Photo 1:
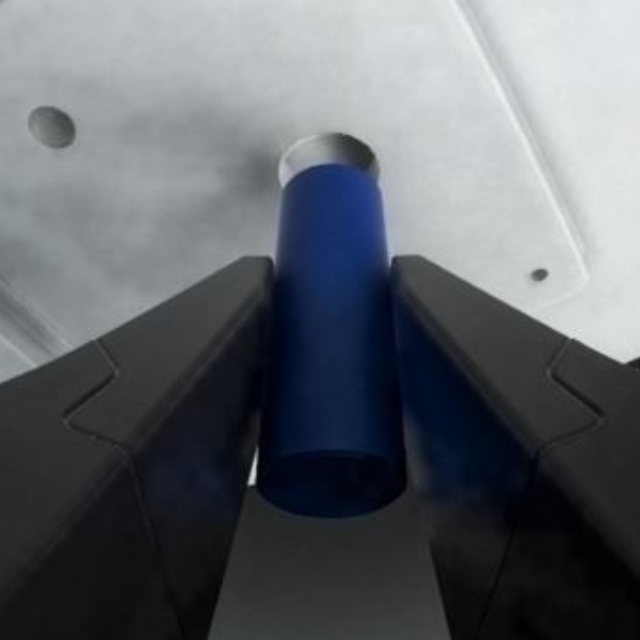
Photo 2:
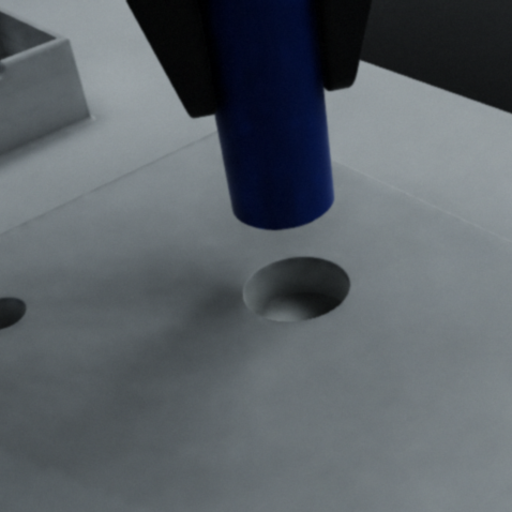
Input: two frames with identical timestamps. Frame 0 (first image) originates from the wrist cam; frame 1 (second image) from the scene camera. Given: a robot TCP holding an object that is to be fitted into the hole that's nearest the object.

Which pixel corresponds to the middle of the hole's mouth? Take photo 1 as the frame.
[329, 174]
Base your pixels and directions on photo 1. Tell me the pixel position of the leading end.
[331, 203]
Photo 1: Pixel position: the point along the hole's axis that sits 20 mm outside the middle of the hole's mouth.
[330, 254]
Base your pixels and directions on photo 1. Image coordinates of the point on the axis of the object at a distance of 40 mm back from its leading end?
[331, 421]
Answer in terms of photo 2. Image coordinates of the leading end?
[283, 203]
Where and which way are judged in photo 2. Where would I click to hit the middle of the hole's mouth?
[296, 287]
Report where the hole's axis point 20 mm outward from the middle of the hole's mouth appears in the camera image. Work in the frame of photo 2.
[281, 177]
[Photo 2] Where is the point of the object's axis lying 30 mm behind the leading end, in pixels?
[255, 8]
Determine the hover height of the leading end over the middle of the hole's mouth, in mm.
13.0 mm
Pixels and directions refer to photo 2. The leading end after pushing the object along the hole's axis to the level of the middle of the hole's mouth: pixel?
[292, 272]
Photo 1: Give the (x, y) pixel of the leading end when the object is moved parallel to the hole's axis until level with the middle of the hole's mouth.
[330, 154]
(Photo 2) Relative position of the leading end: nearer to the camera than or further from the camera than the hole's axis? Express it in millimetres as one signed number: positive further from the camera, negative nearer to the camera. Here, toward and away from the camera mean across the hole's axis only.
4.3
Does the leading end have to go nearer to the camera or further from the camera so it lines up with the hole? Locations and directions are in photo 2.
nearer
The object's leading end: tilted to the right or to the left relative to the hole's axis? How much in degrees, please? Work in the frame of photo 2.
right, 0.5°
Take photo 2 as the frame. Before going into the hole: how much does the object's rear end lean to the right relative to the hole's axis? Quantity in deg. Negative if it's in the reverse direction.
-0.5
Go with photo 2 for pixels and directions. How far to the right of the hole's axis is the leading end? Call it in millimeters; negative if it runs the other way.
-0.3
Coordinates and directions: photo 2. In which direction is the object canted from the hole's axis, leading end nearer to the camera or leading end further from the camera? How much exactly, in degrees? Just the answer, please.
nearer, 0.6°
